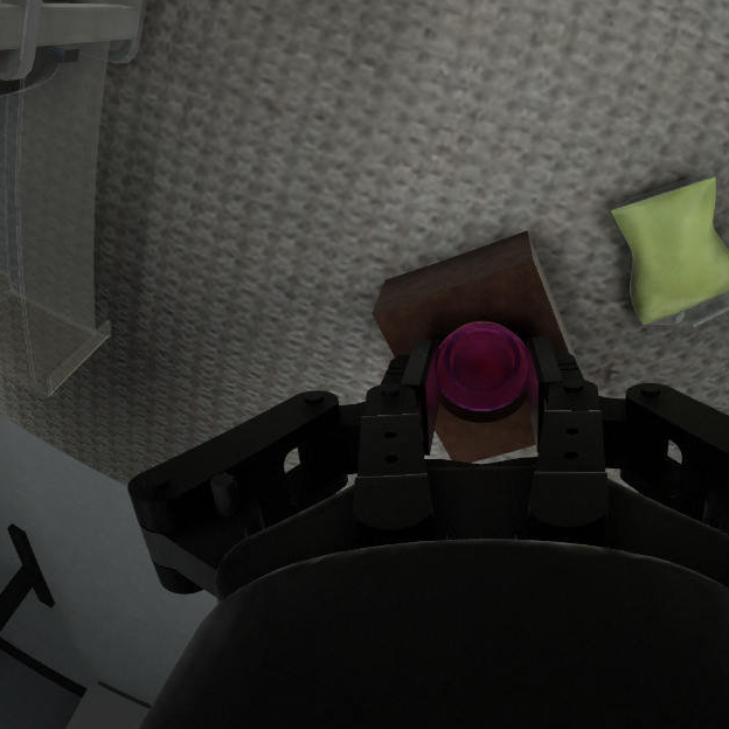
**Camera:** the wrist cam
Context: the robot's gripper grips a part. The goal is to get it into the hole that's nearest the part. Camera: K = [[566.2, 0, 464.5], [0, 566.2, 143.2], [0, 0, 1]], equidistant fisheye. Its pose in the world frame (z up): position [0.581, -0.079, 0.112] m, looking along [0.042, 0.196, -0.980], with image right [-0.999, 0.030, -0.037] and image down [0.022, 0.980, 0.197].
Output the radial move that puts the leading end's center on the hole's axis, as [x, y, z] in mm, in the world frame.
[0.5, 17.7, 0.0]
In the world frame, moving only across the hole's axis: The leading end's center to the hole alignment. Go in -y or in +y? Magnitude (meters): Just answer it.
0.0177 m +y
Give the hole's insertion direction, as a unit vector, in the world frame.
[0.00, 0.00, -1.00]
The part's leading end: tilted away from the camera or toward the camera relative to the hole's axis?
Away
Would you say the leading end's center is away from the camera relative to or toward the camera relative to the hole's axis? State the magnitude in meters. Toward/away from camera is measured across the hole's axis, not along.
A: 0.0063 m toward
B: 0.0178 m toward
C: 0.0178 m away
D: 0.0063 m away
B
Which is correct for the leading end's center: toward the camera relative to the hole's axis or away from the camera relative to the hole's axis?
Toward
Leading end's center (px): (482, 356)
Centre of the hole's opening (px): (481, 387)
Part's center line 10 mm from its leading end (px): (482, 369)
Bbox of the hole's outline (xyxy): [435, 349, 528, 422]
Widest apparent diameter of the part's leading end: 80 px
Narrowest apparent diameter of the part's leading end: 71 px
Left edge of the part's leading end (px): (442, 355)
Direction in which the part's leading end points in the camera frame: [0.03, -0.04, 1.00]
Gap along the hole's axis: 0.0068 m
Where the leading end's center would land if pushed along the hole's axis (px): (482, 345)
